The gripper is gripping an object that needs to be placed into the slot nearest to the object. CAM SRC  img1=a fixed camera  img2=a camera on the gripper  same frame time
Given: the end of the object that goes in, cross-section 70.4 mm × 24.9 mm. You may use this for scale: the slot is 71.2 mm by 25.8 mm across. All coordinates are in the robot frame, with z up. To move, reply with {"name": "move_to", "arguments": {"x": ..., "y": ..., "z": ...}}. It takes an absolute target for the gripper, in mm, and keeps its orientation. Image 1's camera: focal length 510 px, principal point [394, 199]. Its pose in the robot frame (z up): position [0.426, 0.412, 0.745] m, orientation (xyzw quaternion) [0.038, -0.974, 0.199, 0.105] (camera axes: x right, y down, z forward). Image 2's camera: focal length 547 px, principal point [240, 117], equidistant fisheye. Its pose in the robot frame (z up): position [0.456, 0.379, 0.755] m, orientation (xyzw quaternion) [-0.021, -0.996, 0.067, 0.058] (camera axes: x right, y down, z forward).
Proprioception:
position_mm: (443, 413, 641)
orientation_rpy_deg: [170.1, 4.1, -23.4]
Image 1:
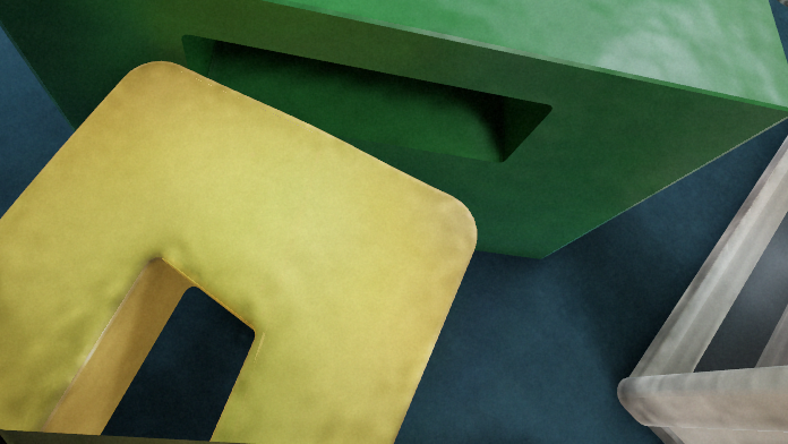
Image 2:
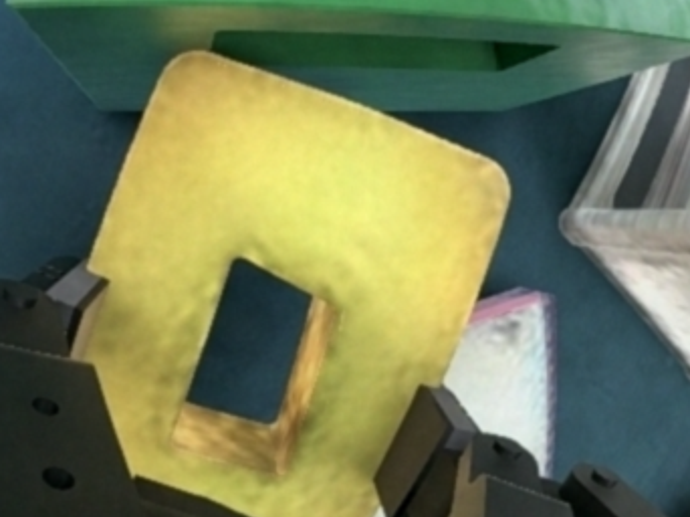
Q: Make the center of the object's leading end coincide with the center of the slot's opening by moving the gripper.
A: {"name": "move_to", "arguments": {"x": 433, "y": 403, "z": 644}}
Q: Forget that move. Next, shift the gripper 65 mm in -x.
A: {"name": "move_to", "arguments": {"x": 378, "y": 413, "z": 641}}
